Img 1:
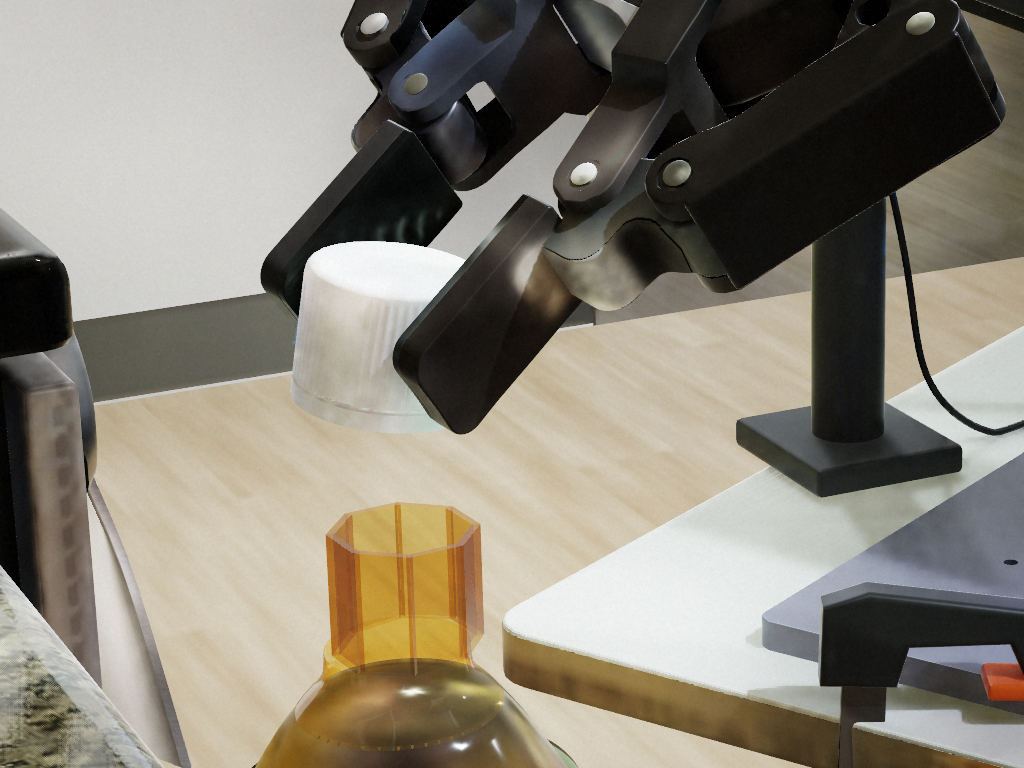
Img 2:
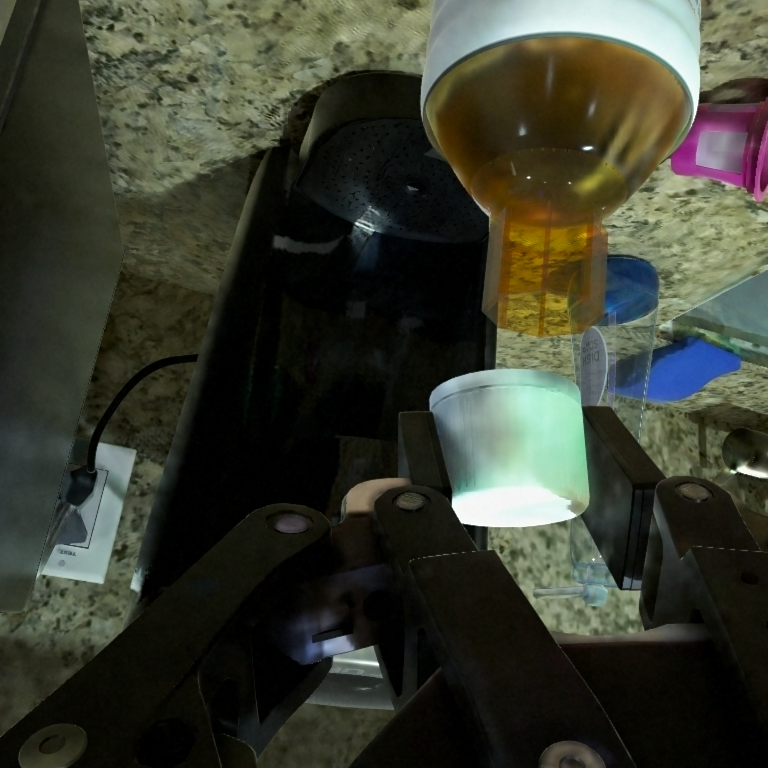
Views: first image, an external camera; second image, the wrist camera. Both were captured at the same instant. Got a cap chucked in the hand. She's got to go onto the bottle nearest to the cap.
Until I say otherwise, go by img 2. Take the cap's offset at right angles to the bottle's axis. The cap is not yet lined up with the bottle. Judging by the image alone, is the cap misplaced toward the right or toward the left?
Toward the left
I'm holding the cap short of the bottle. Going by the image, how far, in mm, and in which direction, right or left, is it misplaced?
6.7 mm, left
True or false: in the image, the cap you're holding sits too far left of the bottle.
True
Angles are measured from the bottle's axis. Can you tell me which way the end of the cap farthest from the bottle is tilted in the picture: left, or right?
Right
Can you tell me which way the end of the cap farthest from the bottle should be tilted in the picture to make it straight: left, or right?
Left
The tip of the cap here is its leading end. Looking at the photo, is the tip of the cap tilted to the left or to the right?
To the left.
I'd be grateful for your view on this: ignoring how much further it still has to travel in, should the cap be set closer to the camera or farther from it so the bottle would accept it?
farther
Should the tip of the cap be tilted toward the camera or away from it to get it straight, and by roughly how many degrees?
Toward the camera, 4°
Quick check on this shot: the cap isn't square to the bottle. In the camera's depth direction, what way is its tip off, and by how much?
Away from the camera, 4°
